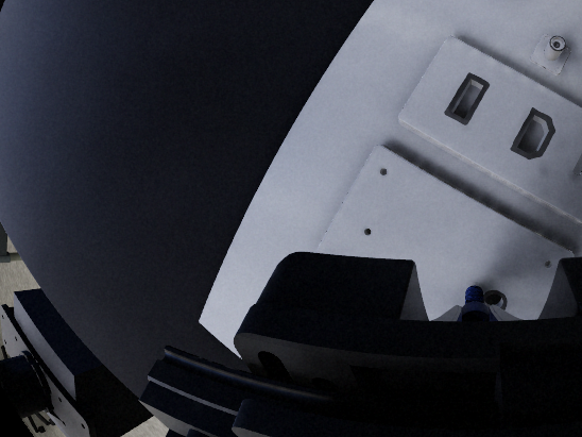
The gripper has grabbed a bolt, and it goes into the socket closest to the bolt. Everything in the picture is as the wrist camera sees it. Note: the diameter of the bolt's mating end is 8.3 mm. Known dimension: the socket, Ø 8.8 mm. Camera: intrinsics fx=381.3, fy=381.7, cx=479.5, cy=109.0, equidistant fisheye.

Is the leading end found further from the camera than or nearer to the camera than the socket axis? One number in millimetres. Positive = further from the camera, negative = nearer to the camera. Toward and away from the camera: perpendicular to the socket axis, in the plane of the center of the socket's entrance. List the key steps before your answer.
Leading end at (474, 292), socket at (493, 302)
Gap along the axis ≈ 1.2 mm
Pushed straight in, it lands at (474, 291)
Its miss has a component of 13.7 px nearer to the camera
Scale that way ≈ 1.95 px/mm
Offset = 13.7 / 1.95 = 7.0 mm
Answer: -7.0

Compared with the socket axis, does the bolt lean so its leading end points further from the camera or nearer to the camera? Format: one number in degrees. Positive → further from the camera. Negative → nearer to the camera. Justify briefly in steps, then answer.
If it were straight, the bolt would be seen about 16° from end-on
It's seen about 28° from end-on
Its rear end leans 28 - 16 = 12° further from the camera, so its leading end points nearer to the camera
Answer: -12
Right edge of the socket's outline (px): (503, 301)
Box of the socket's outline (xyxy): [484, 294, 503, 311]
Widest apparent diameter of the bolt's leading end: 18 px
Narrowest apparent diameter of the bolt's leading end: 15 px
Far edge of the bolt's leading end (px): (475, 299)
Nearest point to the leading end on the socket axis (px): (494, 303)
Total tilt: 12°
